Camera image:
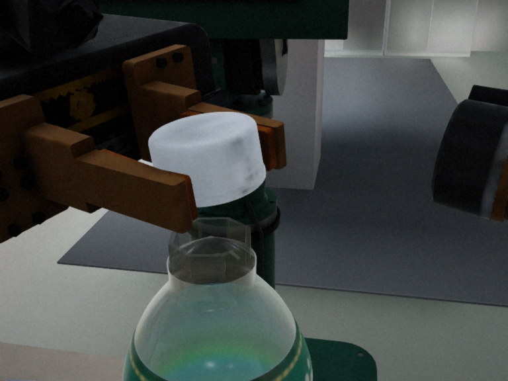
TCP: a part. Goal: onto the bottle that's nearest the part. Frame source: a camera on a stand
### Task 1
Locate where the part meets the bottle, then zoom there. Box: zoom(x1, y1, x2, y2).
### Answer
zoom(120, 80, 340, 300)
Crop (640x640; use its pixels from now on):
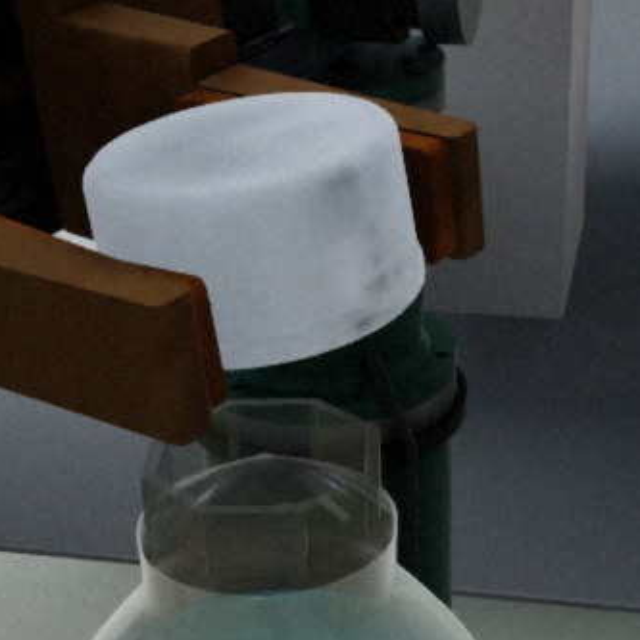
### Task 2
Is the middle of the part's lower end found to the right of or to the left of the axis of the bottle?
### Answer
Right
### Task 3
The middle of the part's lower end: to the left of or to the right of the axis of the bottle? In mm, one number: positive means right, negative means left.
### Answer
+1.3
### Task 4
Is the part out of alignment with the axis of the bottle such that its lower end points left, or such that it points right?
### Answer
Right
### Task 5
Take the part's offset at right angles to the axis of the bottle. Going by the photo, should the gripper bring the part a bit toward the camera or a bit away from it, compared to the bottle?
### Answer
A bit away from the camera, 0.9 mm.
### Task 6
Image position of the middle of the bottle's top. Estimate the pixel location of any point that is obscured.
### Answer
[263, 451]
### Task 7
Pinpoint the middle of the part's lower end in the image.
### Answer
[268, 297]
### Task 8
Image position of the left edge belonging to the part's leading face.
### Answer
[111, 324]
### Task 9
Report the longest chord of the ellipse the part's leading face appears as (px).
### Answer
320
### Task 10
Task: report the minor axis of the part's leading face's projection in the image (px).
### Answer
128
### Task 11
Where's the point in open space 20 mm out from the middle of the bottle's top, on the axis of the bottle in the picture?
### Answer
[253, 267]
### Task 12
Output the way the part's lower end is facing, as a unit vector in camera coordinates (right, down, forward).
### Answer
[0.14, 0.89, 0.43]
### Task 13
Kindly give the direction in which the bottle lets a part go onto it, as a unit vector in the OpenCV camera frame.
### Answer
[0.02, 0.91, 0.41]
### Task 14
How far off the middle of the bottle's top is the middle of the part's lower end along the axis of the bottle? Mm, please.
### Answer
17.2 mm
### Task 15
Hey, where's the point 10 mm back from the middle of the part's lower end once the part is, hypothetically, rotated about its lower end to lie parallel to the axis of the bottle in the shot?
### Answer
[263, 198]
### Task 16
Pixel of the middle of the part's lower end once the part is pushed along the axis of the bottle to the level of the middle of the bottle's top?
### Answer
[277, 454]
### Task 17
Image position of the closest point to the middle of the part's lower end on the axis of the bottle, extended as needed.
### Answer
[254, 294]
